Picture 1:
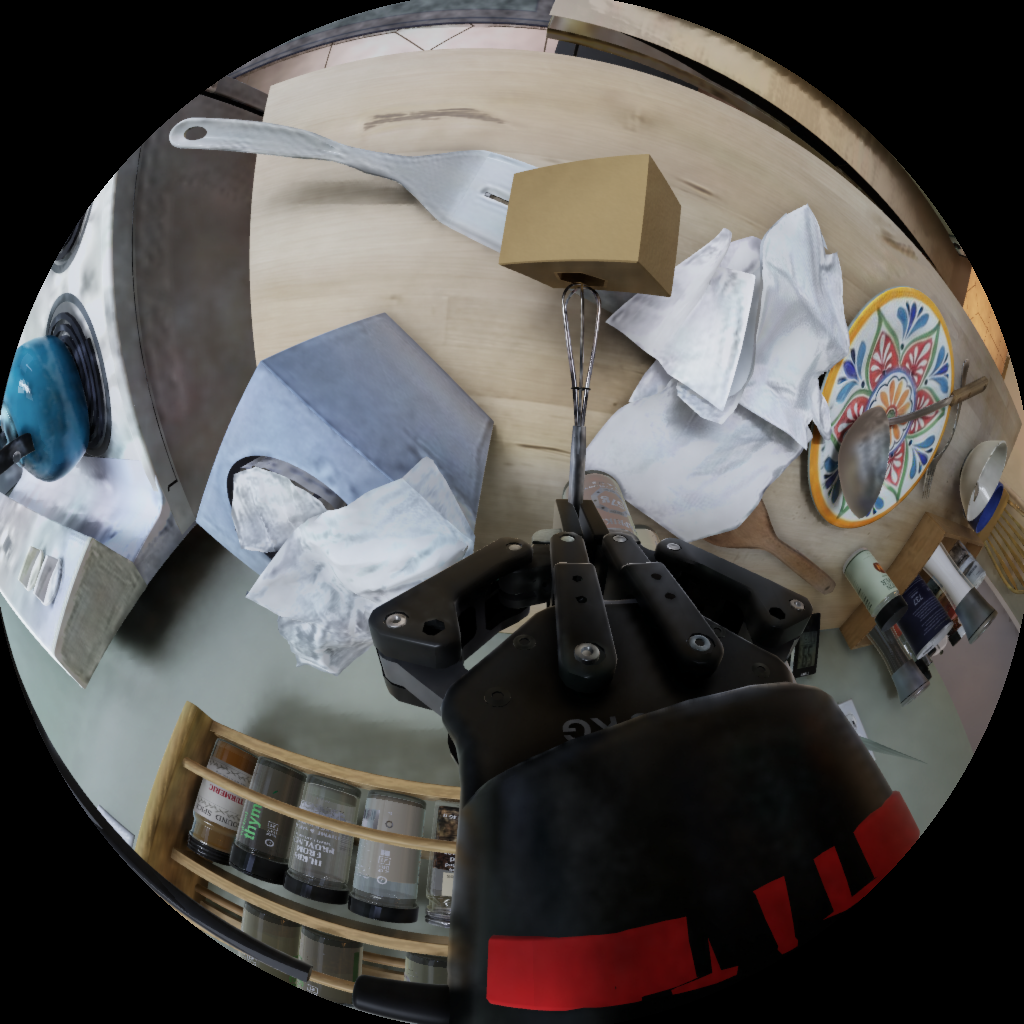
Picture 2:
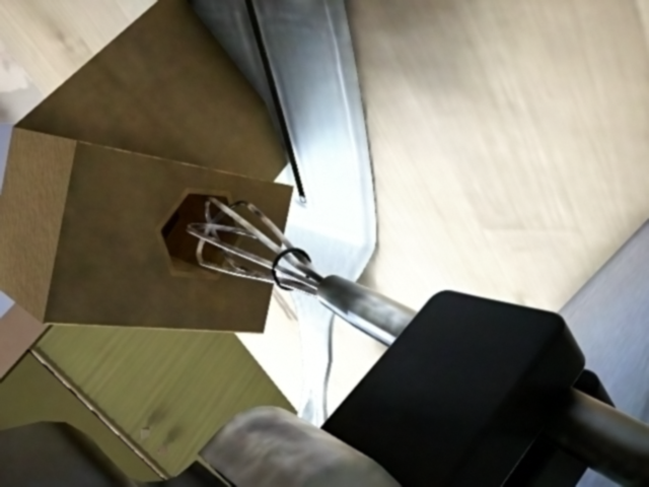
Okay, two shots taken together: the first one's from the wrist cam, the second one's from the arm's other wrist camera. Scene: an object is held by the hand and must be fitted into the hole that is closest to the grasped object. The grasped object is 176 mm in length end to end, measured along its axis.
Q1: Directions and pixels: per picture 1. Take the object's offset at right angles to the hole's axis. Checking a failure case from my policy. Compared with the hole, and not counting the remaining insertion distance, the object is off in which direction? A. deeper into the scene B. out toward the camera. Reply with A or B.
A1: A
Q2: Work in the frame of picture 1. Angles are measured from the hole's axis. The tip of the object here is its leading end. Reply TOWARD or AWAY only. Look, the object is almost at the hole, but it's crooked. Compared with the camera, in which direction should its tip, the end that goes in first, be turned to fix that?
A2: TOWARD
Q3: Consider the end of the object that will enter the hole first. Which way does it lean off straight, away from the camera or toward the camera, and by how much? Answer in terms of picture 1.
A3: Away from the camera, 7°
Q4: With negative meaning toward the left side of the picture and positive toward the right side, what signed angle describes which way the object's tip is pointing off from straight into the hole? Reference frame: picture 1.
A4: -8°
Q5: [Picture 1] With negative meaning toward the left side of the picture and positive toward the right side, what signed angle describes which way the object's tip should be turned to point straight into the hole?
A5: +8°
